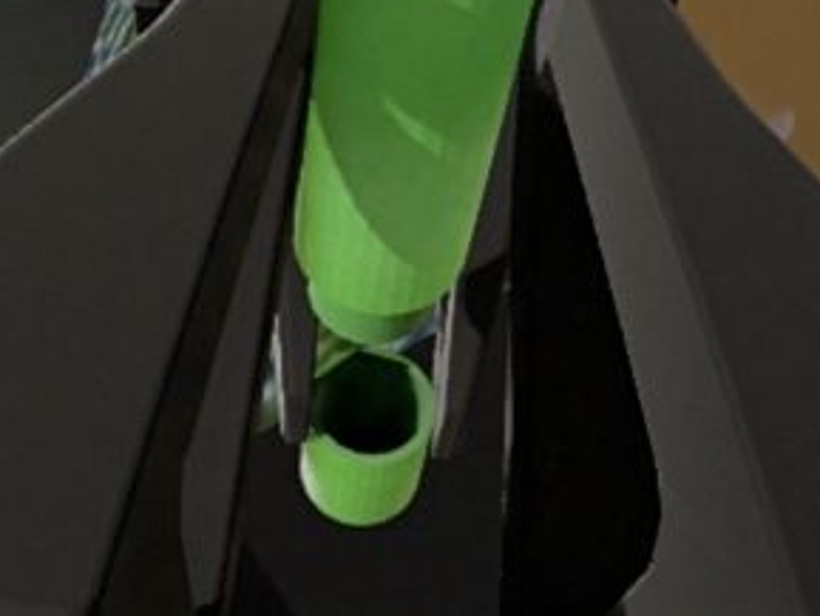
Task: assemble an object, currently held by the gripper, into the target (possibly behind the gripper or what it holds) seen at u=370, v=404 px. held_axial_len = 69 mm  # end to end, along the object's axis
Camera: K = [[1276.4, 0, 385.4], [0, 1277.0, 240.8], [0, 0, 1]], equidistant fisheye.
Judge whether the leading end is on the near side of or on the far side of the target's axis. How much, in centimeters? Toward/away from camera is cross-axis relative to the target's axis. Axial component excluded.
0.53 cm to the near side

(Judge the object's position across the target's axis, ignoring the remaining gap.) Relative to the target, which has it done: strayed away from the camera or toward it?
toward

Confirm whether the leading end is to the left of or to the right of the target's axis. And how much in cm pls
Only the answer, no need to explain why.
0.21 cm left

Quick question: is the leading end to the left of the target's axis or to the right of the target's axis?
left

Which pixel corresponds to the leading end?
[372, 290]

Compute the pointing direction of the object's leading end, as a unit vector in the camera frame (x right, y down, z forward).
[-0.10, 0.56, 0.82]

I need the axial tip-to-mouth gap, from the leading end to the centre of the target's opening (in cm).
3.96

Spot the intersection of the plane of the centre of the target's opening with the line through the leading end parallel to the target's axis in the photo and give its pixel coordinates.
[351, 435]
